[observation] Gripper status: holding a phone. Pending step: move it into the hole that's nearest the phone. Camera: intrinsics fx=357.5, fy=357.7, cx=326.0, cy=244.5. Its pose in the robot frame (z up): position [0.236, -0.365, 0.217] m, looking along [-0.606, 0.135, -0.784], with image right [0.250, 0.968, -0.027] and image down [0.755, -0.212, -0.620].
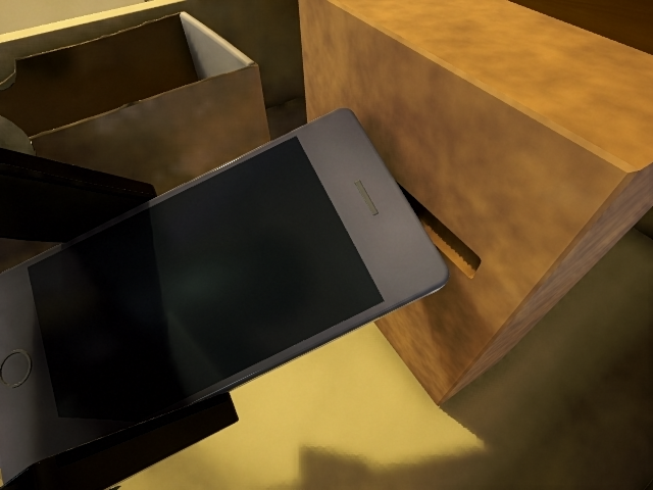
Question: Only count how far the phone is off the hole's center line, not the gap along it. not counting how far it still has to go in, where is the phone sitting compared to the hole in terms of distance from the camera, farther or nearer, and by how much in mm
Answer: nearer, 9 mm
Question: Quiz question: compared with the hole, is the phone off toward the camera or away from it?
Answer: Toward it
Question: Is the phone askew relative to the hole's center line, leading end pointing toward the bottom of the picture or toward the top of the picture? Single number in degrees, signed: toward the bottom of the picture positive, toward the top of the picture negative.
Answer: -1
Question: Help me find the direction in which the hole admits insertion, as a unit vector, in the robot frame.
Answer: [-0.29, 0.96, 0.00]
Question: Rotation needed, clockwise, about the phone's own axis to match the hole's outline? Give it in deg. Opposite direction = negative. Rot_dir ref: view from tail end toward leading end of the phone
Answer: -17
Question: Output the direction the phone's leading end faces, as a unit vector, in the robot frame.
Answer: [-0.11, 0.96, 0.25]
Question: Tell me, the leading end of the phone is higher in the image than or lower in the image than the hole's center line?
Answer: higher
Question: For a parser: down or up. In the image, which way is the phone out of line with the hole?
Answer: up
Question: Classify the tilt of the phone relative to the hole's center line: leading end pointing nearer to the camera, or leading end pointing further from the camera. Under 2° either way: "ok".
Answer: nearer
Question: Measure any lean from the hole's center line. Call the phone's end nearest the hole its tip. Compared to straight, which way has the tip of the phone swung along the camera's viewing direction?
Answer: Toward the camera
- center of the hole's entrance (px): [404, 202]
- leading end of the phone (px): [398, 189]
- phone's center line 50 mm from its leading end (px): [216, 278]
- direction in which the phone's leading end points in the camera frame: [0.90, -0.44, 0.00]
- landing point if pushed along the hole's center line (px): [415, 180]
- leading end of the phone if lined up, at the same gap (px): [388, 210]
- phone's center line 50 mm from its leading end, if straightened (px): [203, 280]
